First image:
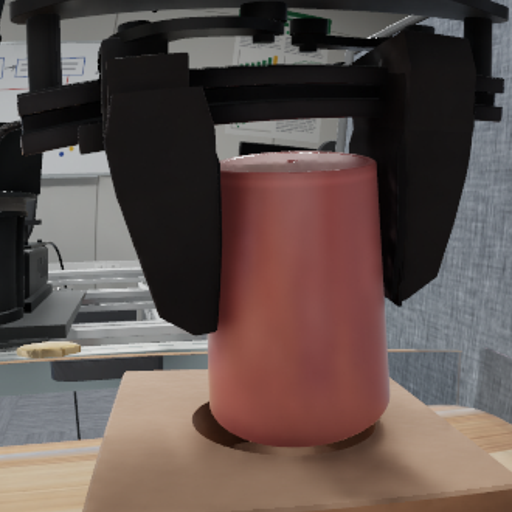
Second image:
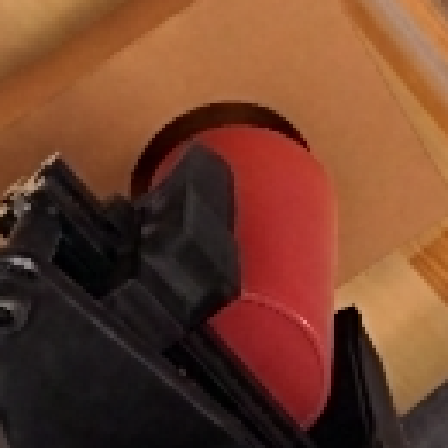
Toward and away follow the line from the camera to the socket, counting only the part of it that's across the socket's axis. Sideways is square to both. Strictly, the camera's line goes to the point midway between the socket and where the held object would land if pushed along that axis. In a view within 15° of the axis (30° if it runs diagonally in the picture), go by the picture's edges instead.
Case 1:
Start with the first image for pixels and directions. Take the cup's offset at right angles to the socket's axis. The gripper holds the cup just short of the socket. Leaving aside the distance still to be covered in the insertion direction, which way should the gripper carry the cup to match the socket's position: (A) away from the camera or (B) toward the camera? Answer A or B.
B

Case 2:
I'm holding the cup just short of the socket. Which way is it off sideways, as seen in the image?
Right.

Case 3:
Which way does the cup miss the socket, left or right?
right

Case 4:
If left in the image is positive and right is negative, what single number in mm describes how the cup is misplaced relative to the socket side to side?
-3.4 mm

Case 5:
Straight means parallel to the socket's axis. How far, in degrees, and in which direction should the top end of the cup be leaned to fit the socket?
5° to the right

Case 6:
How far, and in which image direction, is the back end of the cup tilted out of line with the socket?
5° to the left

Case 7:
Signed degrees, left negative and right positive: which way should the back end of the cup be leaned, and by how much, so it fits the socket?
+5°

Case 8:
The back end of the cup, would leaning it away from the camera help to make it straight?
Yes

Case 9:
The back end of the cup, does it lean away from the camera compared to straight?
No
